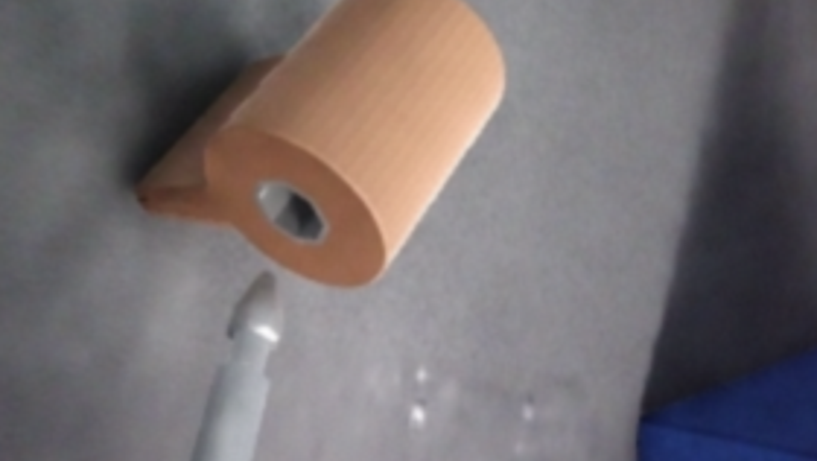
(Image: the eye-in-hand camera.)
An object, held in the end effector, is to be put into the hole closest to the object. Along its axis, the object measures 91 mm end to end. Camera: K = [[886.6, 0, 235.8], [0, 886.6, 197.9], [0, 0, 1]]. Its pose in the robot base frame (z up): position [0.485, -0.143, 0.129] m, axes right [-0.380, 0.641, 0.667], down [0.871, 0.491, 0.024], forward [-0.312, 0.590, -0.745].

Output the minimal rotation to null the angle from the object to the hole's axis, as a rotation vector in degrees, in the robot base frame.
[7, 21, -6]
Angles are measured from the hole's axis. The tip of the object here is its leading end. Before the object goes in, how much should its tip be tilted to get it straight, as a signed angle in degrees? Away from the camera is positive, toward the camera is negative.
-15°
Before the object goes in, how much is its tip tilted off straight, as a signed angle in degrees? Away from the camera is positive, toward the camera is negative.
+15°
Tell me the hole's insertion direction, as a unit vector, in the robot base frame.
[-0.95, 0.32, 0.00]
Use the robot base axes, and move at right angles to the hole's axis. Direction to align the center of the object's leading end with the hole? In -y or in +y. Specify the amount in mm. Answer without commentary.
-y, 3 mm
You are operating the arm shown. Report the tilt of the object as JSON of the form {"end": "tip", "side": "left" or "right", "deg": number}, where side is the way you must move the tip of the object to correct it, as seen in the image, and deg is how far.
{"end": "tip", "side": "right", "deg": 18}
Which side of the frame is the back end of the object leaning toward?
Right
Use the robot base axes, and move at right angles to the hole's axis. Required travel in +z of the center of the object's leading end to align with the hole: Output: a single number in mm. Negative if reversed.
-1
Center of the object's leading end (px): x=268, y=276
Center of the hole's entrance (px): x=290, y=212
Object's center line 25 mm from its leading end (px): x=228, y=430
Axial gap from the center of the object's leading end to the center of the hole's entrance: 10 mm
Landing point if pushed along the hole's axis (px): x=305, y=227
